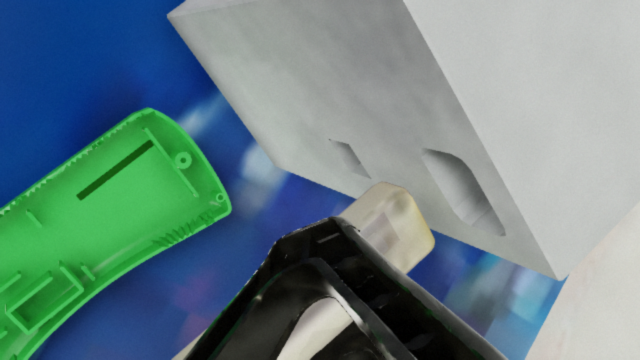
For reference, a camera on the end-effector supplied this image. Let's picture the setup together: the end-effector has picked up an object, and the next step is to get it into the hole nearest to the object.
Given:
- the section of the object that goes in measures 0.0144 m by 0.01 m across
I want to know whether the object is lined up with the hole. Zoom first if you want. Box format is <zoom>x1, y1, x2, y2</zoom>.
<zoom>360, 80, 570, 290</zoom>
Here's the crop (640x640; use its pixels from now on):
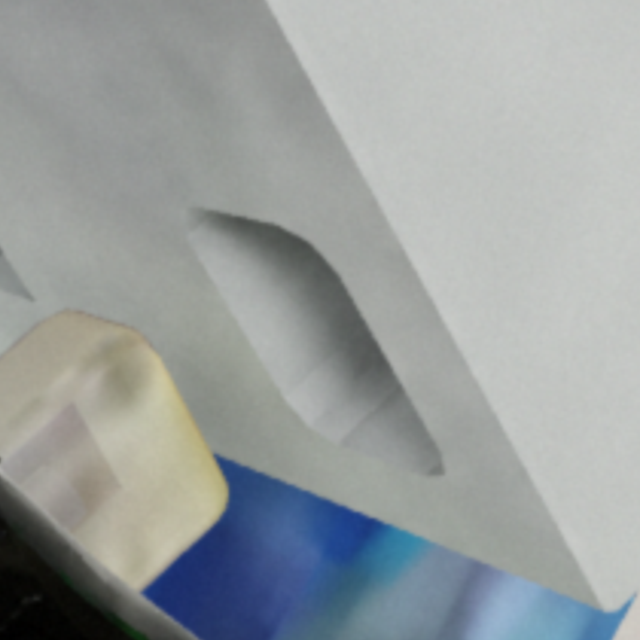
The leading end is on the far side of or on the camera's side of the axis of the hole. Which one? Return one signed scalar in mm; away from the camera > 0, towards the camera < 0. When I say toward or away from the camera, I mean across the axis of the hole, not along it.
6
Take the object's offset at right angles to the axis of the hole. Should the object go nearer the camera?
Yes
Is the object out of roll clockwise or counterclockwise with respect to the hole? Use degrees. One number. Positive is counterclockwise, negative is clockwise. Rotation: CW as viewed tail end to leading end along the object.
-3
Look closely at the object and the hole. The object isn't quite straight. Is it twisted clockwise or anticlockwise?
clockwise
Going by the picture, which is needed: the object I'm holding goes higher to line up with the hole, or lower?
lower
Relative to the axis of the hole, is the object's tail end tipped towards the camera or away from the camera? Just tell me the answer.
towards
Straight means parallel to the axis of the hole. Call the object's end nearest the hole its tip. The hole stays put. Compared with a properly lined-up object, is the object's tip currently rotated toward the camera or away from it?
The tip is rotated 3° away from the camera.
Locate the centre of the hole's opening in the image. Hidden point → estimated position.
(309, 341)
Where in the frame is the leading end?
(155, 395)
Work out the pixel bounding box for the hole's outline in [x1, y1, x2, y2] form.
[163, 199, 462, 490]
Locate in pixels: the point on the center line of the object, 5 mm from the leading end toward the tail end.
(96, 448)
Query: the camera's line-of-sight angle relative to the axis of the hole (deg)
68
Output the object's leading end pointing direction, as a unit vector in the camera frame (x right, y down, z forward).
[0.73, -0.61, 0.29]
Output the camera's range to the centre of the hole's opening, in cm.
12.1 cm
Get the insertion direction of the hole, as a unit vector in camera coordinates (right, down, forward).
[0.74, -0.64, 0.23]
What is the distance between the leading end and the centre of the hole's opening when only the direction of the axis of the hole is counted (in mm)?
7
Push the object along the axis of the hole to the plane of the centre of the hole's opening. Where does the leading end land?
(238, 319)
